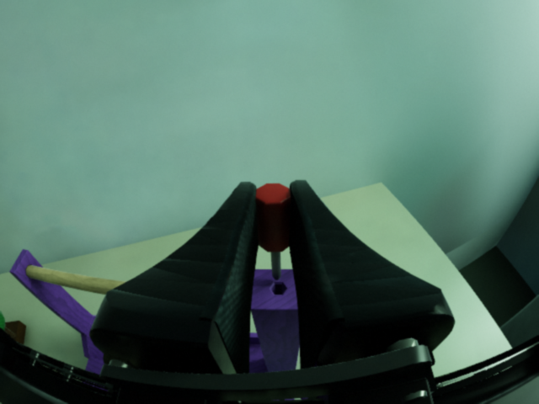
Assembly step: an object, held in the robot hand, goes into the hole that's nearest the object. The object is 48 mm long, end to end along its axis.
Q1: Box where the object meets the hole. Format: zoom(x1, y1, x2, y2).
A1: zoom(220, 230, 320, 330)
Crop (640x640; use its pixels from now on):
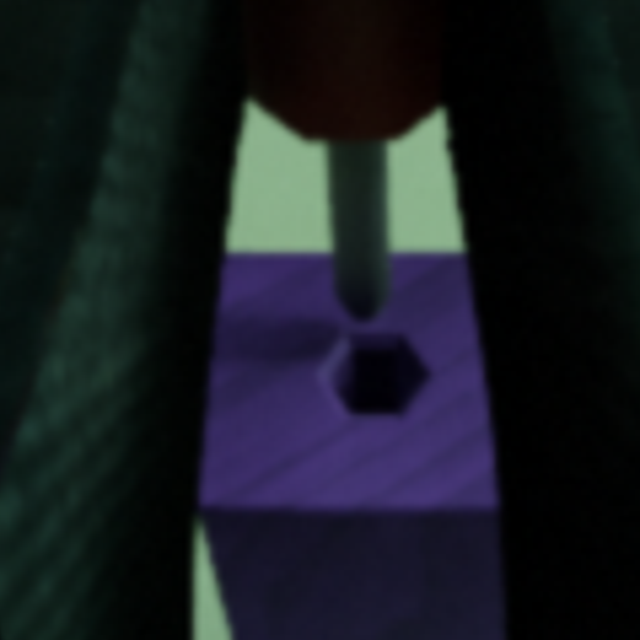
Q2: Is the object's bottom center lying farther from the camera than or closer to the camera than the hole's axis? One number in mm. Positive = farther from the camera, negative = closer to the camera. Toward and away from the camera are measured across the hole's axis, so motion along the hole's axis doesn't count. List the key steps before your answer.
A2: Bottom at [364, 312], hole at [372, 374]
Gap along the axis ≈ 1.9 mm
Pushed straight in, it lands at [364, 325]
Its miss has a component of 49.6 px farther from the camera
Scale that way ≈ 11.7 px/mm
Offset = 49.6 / 11.7 = 4.2 mm
Final answer: 4.2
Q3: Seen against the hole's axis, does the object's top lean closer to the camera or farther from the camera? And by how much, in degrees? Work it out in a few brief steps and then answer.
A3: Bottom at [364, 312]
30 mm back along its center line: [349, 6]
If it were straight, that would be at [348, 43]
The difference has a component of 38.0 px farther from the camera
At about 12.53 px/mm, that's 38.0 / 12.53 = 3.0 mm
Its top leans asin(3.0 / 30) = 6° that way, so its bottom points closer to the camera
Final answer: 6° farther
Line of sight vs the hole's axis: 30°
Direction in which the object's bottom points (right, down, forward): [0.05, 0.81, 0.58]
